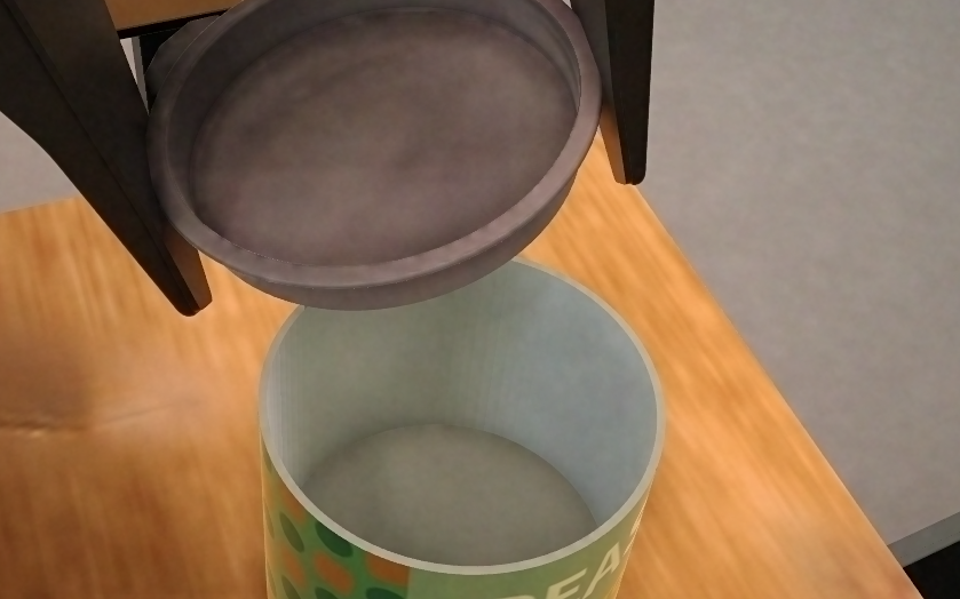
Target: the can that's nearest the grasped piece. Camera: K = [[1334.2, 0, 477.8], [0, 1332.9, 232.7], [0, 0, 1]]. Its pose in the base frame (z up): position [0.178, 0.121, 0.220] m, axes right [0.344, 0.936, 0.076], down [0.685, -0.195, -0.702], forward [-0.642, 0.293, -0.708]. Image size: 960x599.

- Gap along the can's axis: 32 mm
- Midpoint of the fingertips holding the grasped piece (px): [422, 243]
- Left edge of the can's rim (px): [266, 381]
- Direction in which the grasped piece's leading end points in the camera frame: [0.14, 0.63, 0.76]
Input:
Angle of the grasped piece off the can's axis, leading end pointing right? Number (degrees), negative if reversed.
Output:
12
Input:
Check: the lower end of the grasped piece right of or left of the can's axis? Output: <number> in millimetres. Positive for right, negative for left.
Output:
-15
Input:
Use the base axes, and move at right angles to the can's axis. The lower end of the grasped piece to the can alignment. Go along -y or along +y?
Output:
+y
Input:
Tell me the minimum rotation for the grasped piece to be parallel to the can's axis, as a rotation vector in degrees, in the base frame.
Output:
[-13, -1, 0]
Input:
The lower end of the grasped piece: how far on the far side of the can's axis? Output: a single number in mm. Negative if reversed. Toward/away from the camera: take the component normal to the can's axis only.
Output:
20
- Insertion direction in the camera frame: [-0.08, 0.70, 0.71]
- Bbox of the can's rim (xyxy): [267, 254, 657, 566]
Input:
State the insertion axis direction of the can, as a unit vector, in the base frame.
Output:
[0.00, 0.00, -1.00]
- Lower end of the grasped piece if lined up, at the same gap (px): [478, 254]
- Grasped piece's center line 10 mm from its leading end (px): [370, 102]
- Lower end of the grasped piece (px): [384, 149]
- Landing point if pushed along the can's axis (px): [379, 291]
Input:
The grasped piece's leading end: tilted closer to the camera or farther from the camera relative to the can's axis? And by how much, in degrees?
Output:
5° farther
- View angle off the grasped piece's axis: 45°
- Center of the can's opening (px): [463, 394]
